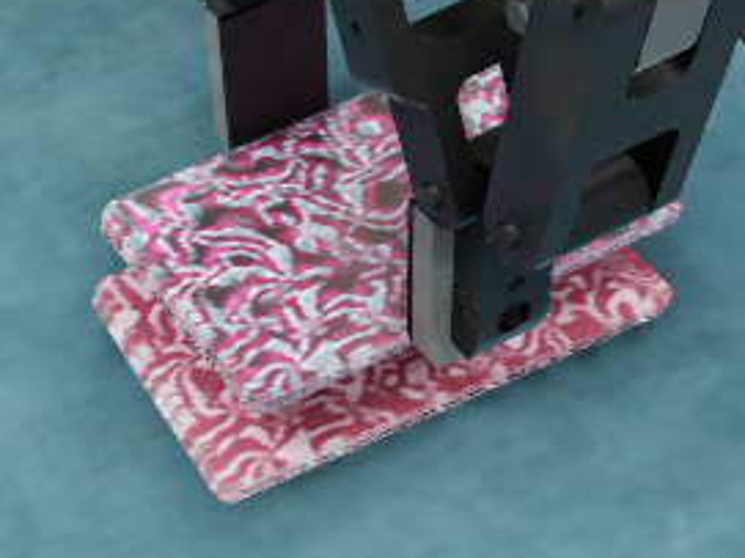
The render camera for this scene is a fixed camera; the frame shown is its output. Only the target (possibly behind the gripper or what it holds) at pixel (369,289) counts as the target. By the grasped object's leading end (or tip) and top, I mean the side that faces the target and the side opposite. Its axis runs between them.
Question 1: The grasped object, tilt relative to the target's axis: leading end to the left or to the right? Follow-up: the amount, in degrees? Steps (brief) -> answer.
Leading end at x=377, y=220
10 mm back along its center line: x=379, y=182
If it were straight, that would be at x=376, y=183
The difference has a component of 2.7 px to the right
At about 5.67 px/mm, that's 2.7 / 5.67 = 0.5 mm
Its top leans asin(0.5 / 10) = 3° that way, so its leading end points to the left
Final answer: 3° left
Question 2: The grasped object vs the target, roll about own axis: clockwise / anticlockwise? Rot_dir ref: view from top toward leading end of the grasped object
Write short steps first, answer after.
Across its leading end, its midline runs from x=169, y=315 to x=576, y=130
Matched to the target, that would run from x=160, y=303 to x=588, y=140
So it's rolled about 4° anticlockwise
Final answer: anticlockwise
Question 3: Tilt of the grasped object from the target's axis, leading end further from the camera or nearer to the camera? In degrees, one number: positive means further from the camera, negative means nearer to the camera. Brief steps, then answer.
If it were straight, the grasped object would be seen about 44° from end-on
It's seen about 46° from end-on
Its top leans 46 - 44 = 2° further from the camera, so its leading end points nearer to the camera
Final answer: -2
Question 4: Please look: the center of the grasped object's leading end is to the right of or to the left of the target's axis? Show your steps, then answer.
Leading end at x=377, y=220, target at x=369, y=289
Gap along the axis ≈ 9.8 mm
Pushed straight on, it lands at x=378, y=255
Its miss has a component of 10.8 px to the right
Scale that way ≈ 5.46 px/mm
Offset = 10.8 / 5.46 = 2.0 mm
Final answer: right
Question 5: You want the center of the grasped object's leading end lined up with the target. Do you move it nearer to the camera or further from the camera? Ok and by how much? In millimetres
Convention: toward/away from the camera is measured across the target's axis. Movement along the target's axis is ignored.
8.5 mm nearer
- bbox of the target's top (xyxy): [88, 111, 683, 495]
